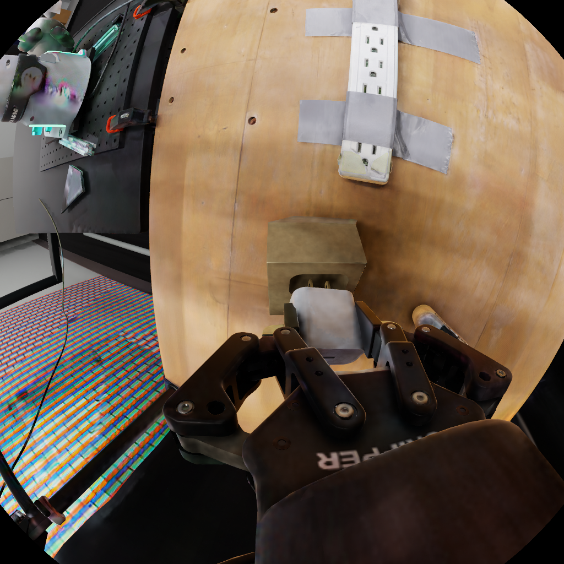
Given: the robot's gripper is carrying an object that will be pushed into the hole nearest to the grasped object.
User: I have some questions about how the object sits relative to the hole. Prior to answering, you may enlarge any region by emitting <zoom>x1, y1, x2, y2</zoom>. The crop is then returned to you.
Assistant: <zoom>230, 220, 390, 380</zoom>
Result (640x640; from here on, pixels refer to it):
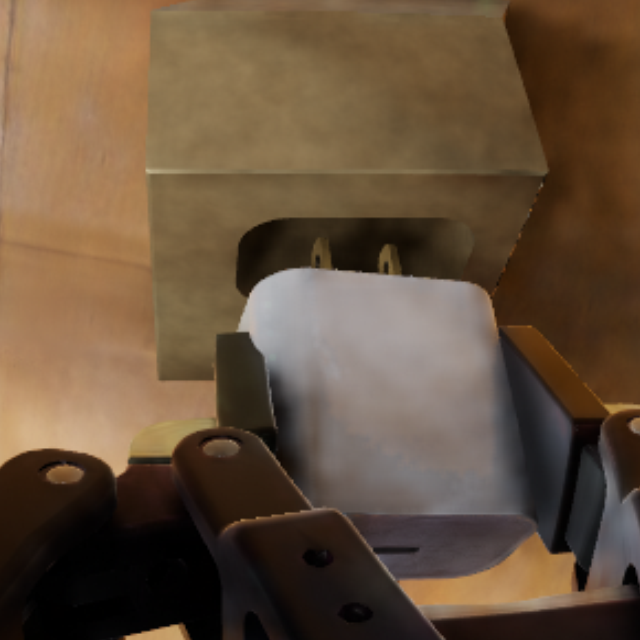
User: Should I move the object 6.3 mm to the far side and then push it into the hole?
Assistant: Not yet. Swing the object's tail end 3.4° to the far side, pivoting on its leading end. Turn it 9.3° counterclockwise, as seen from its tail end. Then make that move, and guide it straight in.
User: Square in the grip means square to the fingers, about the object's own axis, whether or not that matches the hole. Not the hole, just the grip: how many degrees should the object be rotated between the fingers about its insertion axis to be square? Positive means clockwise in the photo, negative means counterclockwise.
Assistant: -9.4°
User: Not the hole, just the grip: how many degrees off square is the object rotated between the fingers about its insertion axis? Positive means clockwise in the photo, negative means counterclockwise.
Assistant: 9.4°
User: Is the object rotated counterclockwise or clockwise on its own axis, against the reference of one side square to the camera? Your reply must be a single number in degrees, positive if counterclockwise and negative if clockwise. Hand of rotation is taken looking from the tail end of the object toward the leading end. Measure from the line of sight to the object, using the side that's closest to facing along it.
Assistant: -21.9
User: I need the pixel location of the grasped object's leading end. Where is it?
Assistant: (352, 246)
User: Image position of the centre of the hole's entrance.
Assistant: (354, 264)
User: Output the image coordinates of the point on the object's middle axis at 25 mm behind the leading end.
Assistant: (369, 365)
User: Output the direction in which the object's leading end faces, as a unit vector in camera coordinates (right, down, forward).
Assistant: [-0.02, -0.78, 0.62]
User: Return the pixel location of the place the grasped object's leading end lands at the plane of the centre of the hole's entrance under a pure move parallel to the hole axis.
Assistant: (352, 244)
